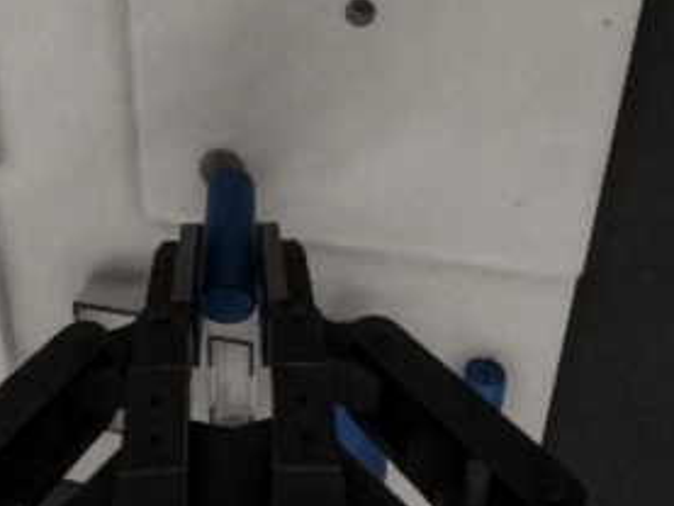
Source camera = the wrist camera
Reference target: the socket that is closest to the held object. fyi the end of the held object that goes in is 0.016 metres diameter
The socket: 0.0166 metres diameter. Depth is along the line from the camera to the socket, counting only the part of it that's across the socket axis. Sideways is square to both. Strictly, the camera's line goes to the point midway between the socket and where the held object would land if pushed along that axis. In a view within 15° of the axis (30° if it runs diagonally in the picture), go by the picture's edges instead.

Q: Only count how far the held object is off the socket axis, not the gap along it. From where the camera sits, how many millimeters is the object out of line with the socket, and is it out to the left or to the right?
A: 5.1 mm, to the right

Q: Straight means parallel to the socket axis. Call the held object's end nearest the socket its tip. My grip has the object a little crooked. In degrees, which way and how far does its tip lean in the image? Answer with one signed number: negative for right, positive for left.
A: 18°

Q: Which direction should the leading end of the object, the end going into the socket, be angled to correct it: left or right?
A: right

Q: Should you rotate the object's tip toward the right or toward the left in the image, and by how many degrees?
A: Toward the right, 18°

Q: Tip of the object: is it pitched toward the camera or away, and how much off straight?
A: Toward, 4°
